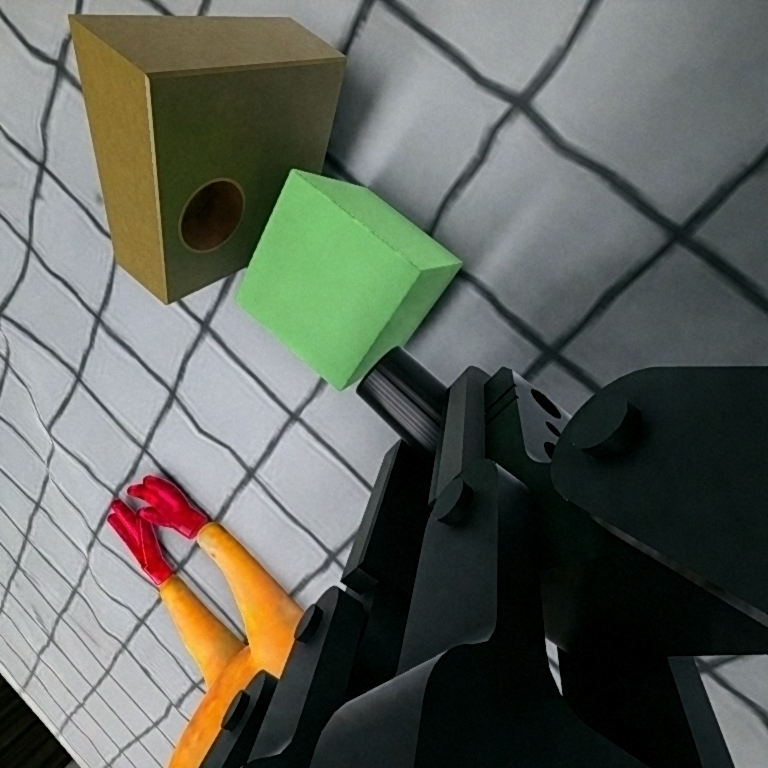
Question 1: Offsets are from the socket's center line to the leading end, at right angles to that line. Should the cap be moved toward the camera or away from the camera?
toward the camera
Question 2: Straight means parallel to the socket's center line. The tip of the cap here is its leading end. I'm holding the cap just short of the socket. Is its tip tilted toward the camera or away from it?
Toward the camera.
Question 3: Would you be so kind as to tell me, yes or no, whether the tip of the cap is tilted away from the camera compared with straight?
No
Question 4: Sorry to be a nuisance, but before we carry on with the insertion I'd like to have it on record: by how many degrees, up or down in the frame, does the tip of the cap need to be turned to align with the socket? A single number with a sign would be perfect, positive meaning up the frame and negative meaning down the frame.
-4°
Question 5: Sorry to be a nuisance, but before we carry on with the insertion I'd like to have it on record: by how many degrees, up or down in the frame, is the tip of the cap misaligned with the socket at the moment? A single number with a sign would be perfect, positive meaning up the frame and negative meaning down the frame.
+4°
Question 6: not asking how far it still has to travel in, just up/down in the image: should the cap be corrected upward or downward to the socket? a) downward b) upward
b
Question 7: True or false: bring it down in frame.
False
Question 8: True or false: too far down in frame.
True
